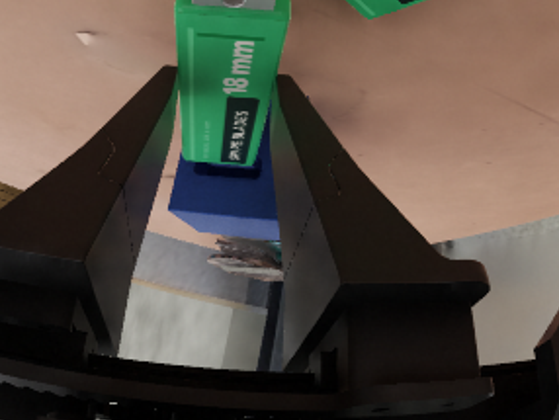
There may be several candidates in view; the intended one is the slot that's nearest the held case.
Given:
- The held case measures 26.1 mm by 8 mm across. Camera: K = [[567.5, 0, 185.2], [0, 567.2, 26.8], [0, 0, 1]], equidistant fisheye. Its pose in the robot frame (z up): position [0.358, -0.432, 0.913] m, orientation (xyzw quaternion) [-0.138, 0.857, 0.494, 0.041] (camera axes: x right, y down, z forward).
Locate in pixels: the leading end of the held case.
(219, 154)

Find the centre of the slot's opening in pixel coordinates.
(227, 166)

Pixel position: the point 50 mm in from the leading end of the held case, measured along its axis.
(225, 89)

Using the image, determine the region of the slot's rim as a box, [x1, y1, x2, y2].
[192, 153, 263, 179]

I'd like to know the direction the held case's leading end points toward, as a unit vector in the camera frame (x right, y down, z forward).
[0.02, 0.56, 0.82]

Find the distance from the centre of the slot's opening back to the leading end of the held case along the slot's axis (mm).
11 mm

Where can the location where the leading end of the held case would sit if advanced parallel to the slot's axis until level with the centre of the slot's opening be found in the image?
(228, 165)

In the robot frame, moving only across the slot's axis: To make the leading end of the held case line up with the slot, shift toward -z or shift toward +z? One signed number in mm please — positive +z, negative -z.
0

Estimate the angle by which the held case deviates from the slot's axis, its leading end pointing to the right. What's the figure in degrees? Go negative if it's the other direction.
-20

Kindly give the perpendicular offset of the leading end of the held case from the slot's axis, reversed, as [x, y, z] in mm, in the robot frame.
[0.1, 0.1, 0.5]

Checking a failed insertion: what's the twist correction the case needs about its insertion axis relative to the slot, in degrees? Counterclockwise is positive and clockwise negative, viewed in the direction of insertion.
-7°

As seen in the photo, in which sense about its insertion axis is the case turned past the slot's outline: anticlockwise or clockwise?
anticlockwise

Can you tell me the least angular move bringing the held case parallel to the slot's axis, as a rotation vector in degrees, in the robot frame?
[-2, -2, 20]

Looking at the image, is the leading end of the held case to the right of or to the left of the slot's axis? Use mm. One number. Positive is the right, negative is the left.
0

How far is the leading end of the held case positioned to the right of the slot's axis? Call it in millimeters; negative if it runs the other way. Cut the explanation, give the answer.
0

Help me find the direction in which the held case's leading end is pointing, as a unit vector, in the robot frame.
[-0.23, 0.97, 0.05]
